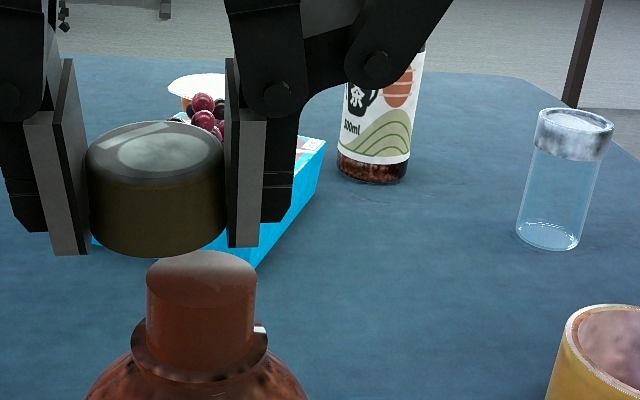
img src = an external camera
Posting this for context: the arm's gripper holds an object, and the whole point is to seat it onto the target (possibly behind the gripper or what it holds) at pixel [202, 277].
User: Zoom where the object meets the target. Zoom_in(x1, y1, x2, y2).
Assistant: zoom_in(0, 60, 290, 350)
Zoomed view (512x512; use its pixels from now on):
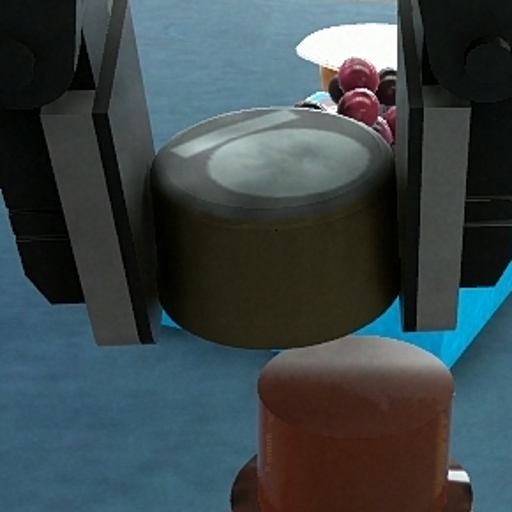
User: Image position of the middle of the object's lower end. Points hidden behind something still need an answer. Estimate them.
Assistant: (282, 280)
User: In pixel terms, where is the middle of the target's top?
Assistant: (357, 383)
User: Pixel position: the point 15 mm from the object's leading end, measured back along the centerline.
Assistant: (275, 177)
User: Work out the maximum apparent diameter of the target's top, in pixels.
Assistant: 198 px
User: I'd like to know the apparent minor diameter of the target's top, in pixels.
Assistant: 104 px
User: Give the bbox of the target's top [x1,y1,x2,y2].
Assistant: [256, 334, 454, 438]
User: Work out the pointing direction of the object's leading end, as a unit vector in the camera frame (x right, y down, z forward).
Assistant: [-0.05, 0.85, 0.53]
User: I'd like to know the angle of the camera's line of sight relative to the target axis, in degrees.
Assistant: 58°
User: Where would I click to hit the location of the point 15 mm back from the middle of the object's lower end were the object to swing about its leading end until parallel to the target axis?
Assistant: (282, 171)
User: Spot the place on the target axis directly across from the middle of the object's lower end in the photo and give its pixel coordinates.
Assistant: (359, 306)
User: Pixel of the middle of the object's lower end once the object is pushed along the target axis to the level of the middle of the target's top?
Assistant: (282, 354)
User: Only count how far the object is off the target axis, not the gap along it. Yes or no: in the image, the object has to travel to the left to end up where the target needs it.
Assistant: No
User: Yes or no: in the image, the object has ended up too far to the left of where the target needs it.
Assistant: Yes
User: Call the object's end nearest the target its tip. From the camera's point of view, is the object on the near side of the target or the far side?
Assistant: The far side.
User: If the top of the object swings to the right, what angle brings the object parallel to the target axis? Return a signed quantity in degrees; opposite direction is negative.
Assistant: 3
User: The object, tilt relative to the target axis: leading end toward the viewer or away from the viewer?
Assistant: Away
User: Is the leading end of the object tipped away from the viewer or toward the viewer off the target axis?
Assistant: Away
